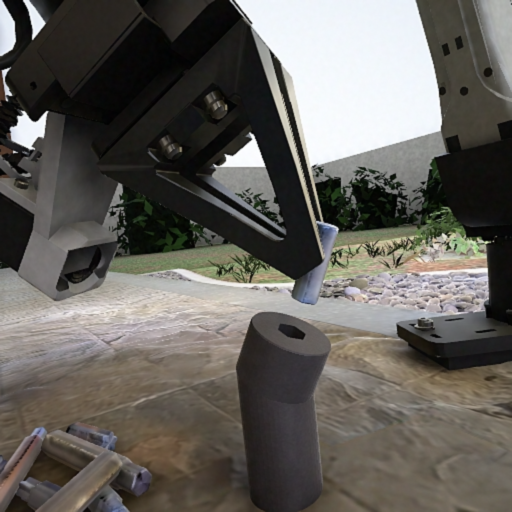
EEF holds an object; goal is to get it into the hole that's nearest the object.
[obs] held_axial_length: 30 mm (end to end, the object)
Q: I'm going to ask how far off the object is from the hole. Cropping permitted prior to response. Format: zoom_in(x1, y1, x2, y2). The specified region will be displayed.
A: zoom_in(220, 180, 410, 370)
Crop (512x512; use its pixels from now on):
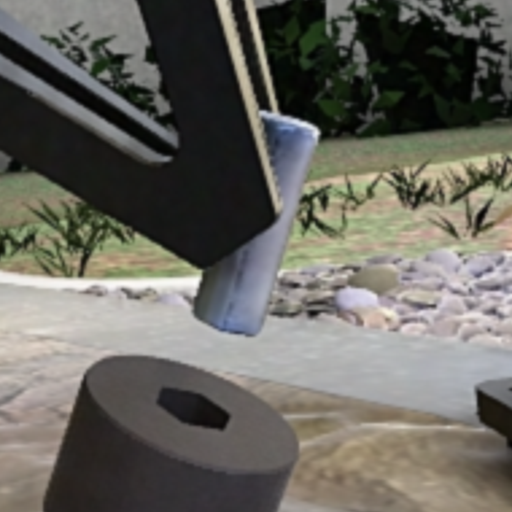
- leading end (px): [226, 322]
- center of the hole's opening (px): [192, 408]
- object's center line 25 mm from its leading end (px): [274, 153]
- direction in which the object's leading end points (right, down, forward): [-0.24, 0.95, 0.21]
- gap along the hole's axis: 14.0 mm
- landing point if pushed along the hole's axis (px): [195, 409]

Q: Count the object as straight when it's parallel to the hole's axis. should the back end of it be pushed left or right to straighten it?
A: right

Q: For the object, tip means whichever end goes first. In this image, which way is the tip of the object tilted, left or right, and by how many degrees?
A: Right, 4 degrees

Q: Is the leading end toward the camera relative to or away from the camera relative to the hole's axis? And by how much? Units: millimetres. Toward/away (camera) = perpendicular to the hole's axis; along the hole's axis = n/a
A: toward, 0.3 mm

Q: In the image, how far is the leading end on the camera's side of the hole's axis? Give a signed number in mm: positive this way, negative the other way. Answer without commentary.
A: 0.3
